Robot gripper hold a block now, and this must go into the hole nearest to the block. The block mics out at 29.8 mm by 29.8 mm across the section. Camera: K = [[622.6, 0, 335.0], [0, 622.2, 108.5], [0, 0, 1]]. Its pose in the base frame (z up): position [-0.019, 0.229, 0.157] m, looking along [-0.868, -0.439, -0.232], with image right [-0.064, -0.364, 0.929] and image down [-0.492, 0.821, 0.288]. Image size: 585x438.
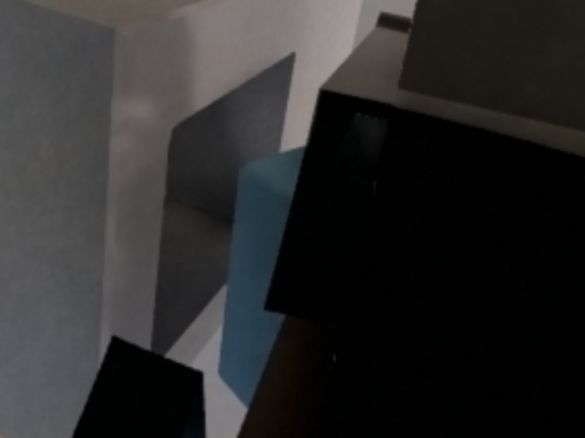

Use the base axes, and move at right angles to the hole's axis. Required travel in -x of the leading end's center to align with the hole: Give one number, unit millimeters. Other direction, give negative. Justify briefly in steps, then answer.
Move down in the image ≈ -0.4 mm, along [-0.27, 0.96, 0.00]
Move away from the camera ≈ -4.1 mm, along [-0.96, -0.27, 0.00]
x: -0.4 × -0.27 + -4.1 × -0.96 = 4.0 mm
Answer: -4.0

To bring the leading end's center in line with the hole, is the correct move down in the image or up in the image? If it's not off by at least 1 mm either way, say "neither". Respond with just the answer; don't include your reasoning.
neither

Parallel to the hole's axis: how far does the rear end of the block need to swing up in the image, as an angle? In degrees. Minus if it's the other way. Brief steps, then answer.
Leading end at x=322, y=233
10 mm back along its center line: x=380, y=278
If it were straight, that would be at x=398, y=260
The difference has a component of 22.5 px down in the image
At about 8.61 px/mm, that's 22.5 / 8.61 = 2.6 mm
Its rear end leans asin(2.6 / 10) = 15° that way, so its leading end points up in the image
Answer: +15

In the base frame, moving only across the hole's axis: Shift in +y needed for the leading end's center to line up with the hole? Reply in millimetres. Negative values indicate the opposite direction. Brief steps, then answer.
Move down in the image ≈ -0.4 mm, along [-0.27, 0.96, 0.00]
Move away from the camera ≈ -4.1 mm, along [-0.96, -0.27, 0.00]
y: -0.4 × 0.96 + -4.1 × -0.27 = 0.7 mm
Answer: +0.7

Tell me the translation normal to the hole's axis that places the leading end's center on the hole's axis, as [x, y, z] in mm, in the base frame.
[4.0, 0.7, 0.0]

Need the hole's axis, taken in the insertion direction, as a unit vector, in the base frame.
[0.00, 0.00, -1.00]

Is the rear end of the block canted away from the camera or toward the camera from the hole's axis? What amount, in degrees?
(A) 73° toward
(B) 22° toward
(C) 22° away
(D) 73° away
B

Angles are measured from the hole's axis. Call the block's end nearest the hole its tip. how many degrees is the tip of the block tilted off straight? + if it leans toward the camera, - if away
-22°

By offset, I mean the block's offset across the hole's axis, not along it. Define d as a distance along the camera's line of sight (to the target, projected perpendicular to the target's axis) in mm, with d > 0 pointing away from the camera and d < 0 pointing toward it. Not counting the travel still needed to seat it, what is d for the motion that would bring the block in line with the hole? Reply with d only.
-4.1

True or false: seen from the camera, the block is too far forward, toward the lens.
False

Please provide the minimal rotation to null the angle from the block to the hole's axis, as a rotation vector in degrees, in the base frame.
[21, -16, 0]

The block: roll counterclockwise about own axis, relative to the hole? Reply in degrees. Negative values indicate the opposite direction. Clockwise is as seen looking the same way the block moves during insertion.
+3

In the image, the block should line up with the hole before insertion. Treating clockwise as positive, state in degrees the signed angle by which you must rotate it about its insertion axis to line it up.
+3°
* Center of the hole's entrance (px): x=229, y=196
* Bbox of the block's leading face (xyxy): [213, 103, 420, 375]
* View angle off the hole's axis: 70°
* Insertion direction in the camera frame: [-0.93, -0.29, 0.23]
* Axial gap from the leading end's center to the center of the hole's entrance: 11.7 mm
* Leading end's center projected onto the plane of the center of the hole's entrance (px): x=238, y=203
